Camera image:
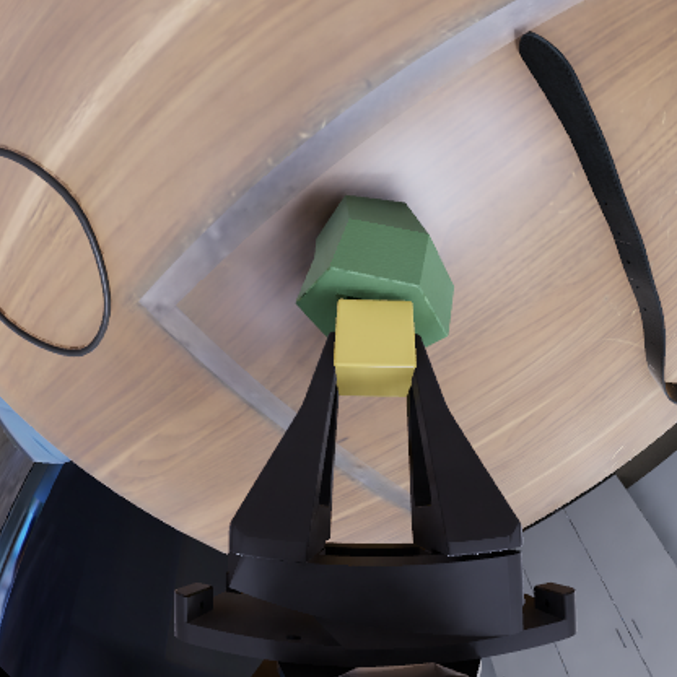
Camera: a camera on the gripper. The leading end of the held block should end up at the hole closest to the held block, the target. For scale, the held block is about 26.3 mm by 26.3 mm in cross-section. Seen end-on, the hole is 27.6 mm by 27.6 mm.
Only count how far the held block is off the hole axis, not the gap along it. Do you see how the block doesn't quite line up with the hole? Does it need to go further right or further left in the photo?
It needs to go further left.

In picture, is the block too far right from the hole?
Yes

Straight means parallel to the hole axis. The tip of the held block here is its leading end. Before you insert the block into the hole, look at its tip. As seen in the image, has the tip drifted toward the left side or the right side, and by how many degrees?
The left side, 12.0 degrees

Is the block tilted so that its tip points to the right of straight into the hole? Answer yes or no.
no

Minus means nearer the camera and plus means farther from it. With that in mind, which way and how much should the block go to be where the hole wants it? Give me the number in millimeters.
+8 mm

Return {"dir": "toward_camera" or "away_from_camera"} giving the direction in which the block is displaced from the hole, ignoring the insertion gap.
{"dir": "toward_camera"}

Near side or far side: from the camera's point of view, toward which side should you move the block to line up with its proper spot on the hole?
Far side
